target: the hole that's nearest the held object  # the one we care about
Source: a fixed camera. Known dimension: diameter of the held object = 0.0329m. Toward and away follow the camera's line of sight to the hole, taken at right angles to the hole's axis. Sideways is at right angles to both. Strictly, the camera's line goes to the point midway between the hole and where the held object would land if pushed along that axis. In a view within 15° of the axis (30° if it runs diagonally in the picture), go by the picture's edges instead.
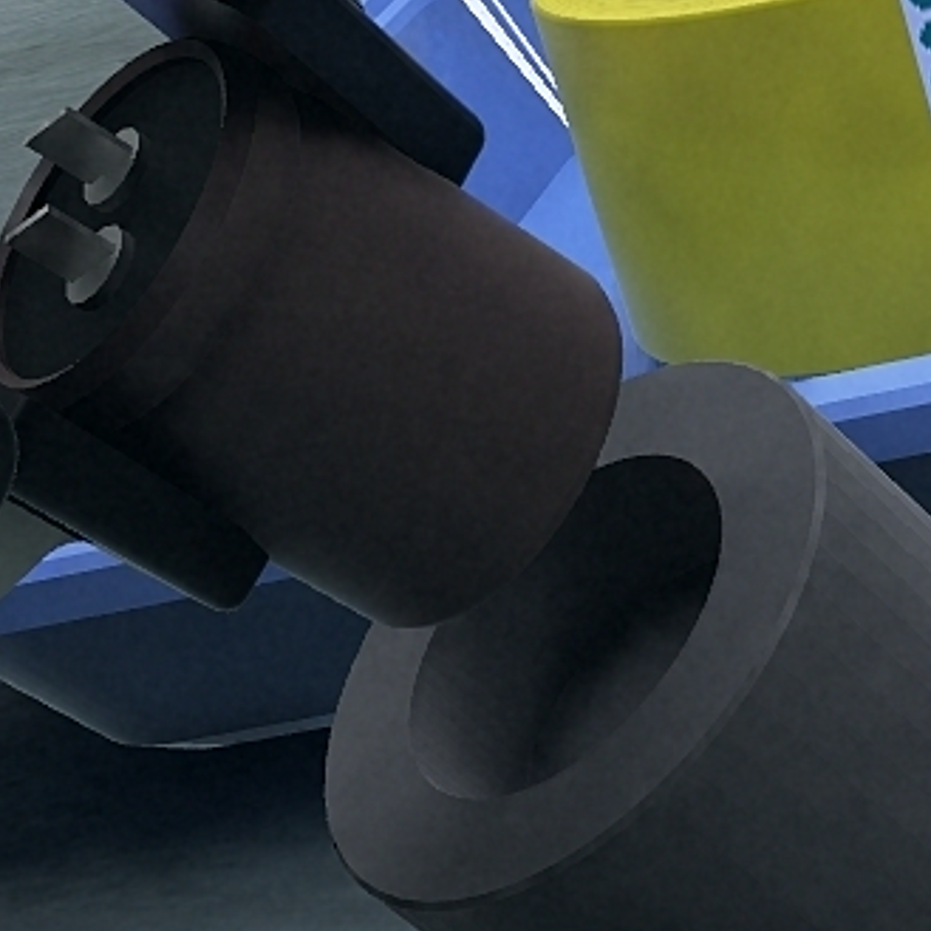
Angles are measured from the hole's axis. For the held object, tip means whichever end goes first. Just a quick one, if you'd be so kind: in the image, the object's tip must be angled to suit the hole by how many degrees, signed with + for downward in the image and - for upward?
+8°

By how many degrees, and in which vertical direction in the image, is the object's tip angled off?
8° up

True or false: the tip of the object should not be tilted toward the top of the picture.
True

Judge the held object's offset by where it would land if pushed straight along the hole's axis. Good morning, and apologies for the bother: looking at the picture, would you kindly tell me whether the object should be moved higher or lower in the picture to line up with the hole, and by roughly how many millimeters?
Lower, by 6.8 mm

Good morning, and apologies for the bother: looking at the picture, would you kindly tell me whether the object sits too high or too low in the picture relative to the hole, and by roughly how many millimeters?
Too high, by 6.8 mm

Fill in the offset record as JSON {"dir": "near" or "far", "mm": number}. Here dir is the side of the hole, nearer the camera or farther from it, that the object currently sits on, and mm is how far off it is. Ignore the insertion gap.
{"dir": "near", "mm": 2.8}
